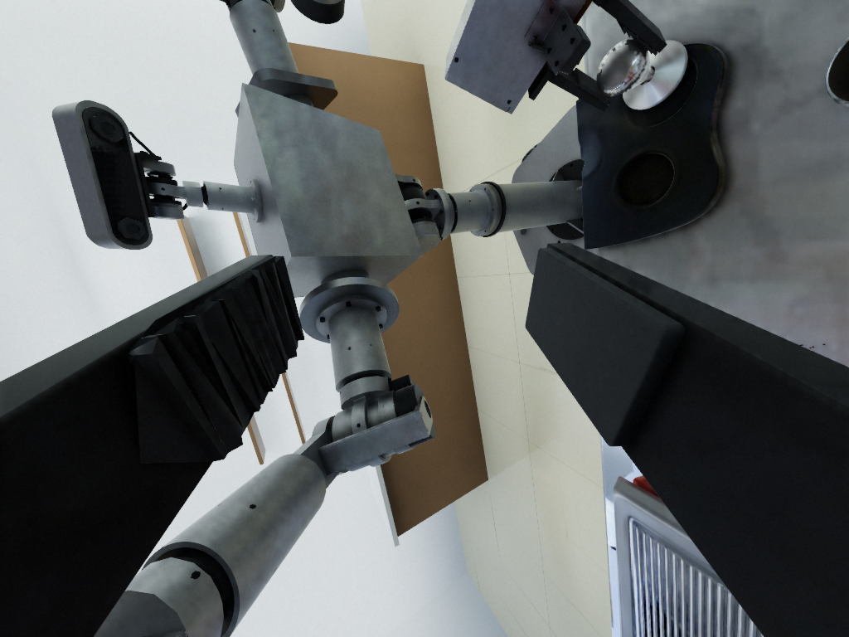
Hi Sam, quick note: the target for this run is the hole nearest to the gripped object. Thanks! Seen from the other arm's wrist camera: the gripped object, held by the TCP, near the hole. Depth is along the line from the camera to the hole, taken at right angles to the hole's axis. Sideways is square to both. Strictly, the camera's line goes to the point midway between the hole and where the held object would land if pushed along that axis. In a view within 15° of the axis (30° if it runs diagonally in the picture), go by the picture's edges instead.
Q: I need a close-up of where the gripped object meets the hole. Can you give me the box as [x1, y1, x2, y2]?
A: [590, 0, 770, 180]
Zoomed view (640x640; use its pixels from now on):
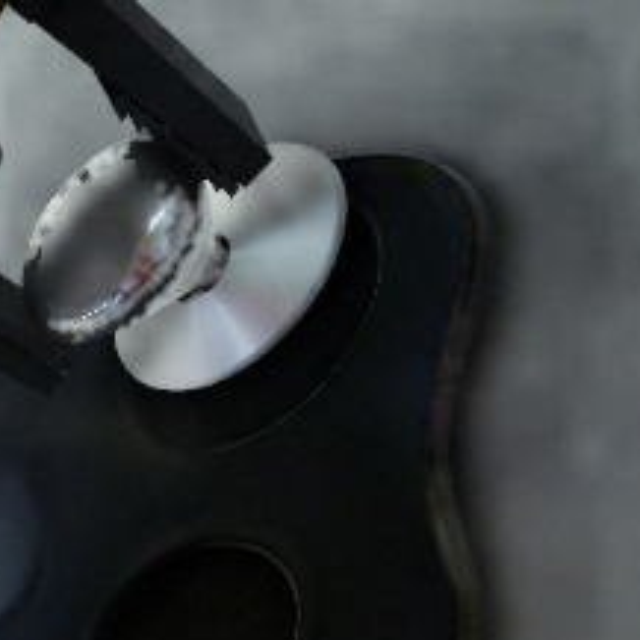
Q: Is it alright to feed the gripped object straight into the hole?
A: No. Tilt the gripped object's back end 4° further from the camera, pivoting on its leading end. Move the gripped object 11.2 mm toward the bottom of the picture and 11.6 mm nearer to the camera. Then slide it straight in.
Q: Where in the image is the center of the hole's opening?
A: [240, 329]
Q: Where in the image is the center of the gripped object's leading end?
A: [225, 275]
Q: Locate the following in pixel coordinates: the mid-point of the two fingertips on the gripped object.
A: [136, 260]
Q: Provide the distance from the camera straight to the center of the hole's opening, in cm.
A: 48.3 cm
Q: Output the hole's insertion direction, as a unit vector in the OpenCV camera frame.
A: [0.88, -0.24, 0.41]
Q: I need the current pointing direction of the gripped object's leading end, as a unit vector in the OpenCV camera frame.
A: [0.84, -0.29, 0.46]
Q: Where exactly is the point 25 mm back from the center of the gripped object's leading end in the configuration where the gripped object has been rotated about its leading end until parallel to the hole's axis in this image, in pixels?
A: [182, 265]
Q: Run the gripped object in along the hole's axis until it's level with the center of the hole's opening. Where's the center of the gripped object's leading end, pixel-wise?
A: [233, 277]
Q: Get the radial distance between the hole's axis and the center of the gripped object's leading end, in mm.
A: 16.1 mm
